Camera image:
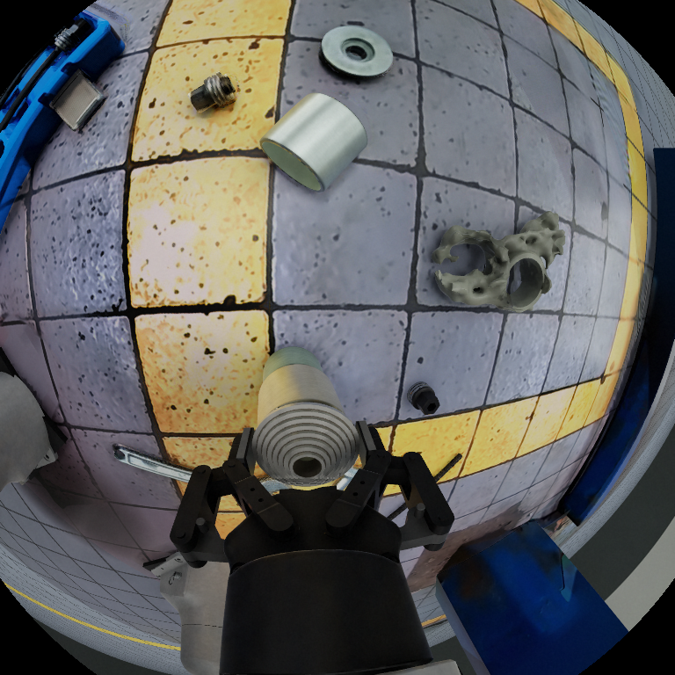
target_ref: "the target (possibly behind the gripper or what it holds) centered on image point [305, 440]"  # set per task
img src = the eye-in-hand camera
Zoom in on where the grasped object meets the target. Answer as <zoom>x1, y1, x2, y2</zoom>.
<zoom>230, 340, 400, 510</zoom>
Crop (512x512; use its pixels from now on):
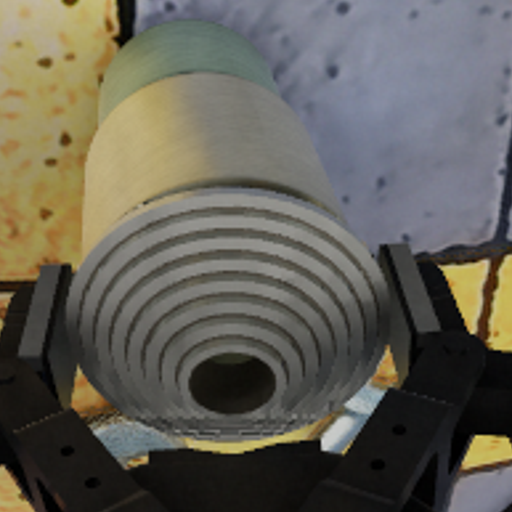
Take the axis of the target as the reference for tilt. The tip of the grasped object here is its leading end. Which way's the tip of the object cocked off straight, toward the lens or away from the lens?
Away
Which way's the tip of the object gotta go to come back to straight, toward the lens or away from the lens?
Toward
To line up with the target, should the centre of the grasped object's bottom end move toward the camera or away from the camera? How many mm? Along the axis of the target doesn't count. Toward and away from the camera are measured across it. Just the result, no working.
0.0 mm
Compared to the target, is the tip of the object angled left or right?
Right.
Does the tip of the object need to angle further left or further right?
Further left
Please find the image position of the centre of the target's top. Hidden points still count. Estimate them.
(225, 303)
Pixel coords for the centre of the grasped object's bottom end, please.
(229, 323)
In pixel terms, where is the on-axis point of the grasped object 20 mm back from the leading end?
(232, 381)
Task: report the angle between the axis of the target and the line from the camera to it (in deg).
40°
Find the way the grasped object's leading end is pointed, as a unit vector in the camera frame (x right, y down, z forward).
[-0.12, -0.30, 0.95]
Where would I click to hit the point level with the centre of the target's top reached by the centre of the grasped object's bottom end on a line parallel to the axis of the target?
(225, 303)
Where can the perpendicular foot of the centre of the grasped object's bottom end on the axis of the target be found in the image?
(229, 323)
